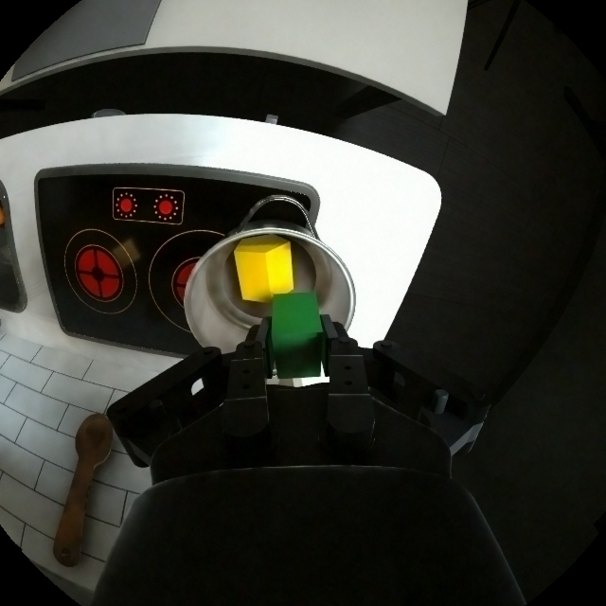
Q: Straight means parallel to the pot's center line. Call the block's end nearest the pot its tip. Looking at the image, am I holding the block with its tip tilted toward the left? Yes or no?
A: No
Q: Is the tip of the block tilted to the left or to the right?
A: The tip is tilted to the right.
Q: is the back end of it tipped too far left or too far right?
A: left
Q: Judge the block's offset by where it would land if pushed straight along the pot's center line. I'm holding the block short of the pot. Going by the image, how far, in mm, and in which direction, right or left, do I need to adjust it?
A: 16.8 mm, left
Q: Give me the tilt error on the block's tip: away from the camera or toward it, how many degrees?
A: Toward the camera, 3.5°
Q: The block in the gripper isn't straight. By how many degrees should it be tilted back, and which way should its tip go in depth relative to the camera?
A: 3.5°, tip away from the camera
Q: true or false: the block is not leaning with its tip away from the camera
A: true
